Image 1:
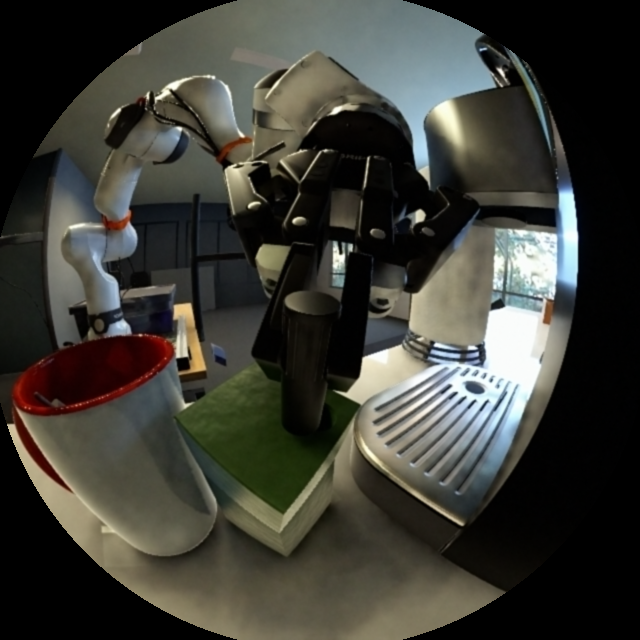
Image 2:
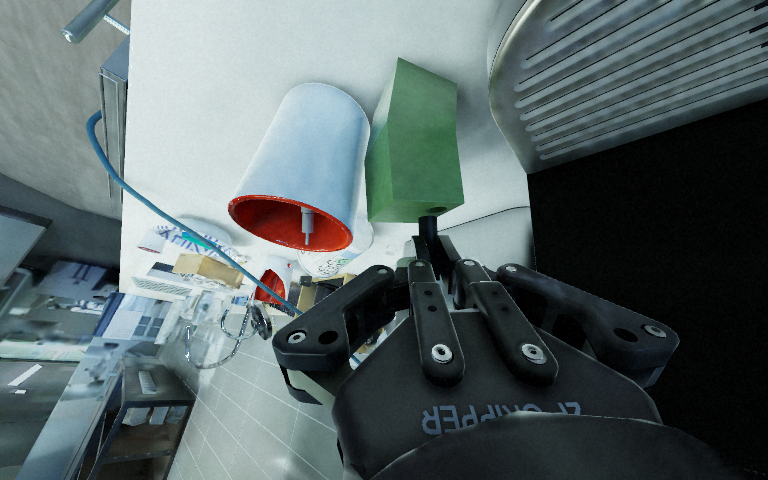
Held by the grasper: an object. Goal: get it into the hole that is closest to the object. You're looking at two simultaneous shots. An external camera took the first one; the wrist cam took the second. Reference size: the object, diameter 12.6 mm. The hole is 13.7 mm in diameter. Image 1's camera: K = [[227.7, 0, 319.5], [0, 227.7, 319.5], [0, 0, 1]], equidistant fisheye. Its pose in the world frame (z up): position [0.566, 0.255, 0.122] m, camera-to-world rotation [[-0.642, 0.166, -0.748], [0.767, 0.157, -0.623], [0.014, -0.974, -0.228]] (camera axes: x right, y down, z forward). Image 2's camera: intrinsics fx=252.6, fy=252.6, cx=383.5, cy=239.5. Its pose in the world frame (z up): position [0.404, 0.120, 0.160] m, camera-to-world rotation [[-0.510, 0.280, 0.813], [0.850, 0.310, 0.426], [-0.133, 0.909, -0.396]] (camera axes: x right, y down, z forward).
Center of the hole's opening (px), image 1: (317, 415)
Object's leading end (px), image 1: (300, 420)
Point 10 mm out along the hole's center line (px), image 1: (322, 397)
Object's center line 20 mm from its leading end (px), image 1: (304, 377)
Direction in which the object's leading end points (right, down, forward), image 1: [-0.11, 0.87, 0.48]
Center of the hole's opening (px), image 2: (436, 210)
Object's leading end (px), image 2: (427, 217)
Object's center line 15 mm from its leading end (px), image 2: (428, 239)
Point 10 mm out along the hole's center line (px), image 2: (437, 224)
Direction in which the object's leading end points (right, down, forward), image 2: [-0.01, -0.99, 0.15]
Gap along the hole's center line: 3 mm
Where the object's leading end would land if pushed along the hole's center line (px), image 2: (427, 213)
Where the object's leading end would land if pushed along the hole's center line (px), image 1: (299, 425)
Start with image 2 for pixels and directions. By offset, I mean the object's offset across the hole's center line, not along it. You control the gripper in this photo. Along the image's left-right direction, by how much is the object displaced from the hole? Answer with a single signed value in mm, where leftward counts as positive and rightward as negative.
+6 mm
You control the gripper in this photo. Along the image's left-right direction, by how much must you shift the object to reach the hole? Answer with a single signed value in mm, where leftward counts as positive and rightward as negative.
-6 mm
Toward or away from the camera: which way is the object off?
Away from the camera
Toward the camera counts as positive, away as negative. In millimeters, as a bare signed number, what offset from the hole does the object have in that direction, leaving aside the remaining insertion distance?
-5
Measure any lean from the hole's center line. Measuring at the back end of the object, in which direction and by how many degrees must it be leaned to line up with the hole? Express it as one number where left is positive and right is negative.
-3°
